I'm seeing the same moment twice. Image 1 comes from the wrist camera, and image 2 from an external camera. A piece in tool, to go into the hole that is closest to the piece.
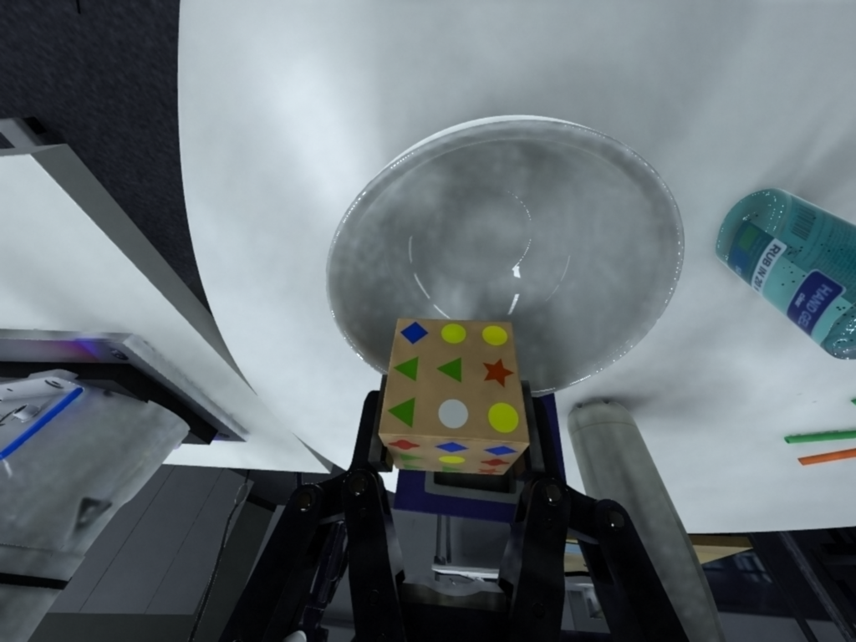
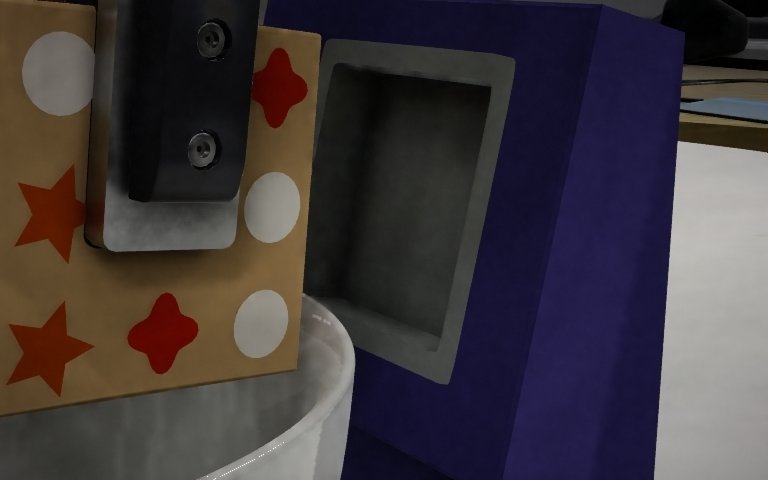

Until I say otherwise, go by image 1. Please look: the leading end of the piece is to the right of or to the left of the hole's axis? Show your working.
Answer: Leading end at (450, 418), hole at (475, 443)
Gap along the axis ≈ 59.7 mm
Pushed straight in, it lands at (437, 438)
Its miss has a component of 37.7 px to the left
Scale that way ≈ 1.35 px/mm
Offset = 37.7 / 1.35 = 27.9 mm
Final answer: left

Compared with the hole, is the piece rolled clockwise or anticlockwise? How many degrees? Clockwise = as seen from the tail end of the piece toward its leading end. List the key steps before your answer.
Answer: Across its leading end, its midline runs from (402, 416) to (499, 420)
Matched to the hole, that would run from (402, 414) to (499, 422)
So it's rolled about 3° anticlockwise
Final answer: anticlockwise, 3°

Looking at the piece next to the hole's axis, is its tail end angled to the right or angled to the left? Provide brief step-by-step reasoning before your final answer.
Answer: Leading end at (450, 418)
50 mm back along its center line: (451, 374)
If it were straight, that would be at (468, 389)
The difference has a component of 15.3 px to the left
At about 2.4 px/mm, that's 15.3 / 2.4 = 6.4 mm
Its tail end leans asin(6.4 / 50) = 7° that way, so its leading end points to the right
Final answer: left

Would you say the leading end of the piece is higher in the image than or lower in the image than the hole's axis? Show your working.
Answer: Leading end at (450, 418), hole at (475, 443)
Gap along the axis ≈ 59.7 mm
Pushed straight in, it lands at (437, 438)
Its miss has a component of 4.9 px toward the top of the picture
Scale that way ≈ 1.47 px/mm
Offset = 4.9 / 1.47 = 3.3 mm
Final answer: higher

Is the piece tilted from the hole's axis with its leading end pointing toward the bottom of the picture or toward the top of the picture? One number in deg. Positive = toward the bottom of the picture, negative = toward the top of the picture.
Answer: 7

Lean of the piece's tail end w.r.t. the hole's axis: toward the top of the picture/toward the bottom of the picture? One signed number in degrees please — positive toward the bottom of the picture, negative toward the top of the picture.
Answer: -7
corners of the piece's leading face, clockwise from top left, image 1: (407, 373), (494, 376), (504, 475), (396, 470)
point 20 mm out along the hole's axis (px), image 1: (482, 438)
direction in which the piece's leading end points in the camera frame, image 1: [0.04, 0.63, 0.77]
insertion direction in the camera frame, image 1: [-0.08, 0.53, 0.85]
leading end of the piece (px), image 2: (213, 185)
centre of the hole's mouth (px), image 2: (381, 197)
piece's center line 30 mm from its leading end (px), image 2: (58, 187)
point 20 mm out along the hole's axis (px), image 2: (309, 186)
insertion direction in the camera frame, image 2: [0.77, 0.09, 0.63]
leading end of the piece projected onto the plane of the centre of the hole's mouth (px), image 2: (462, 221)
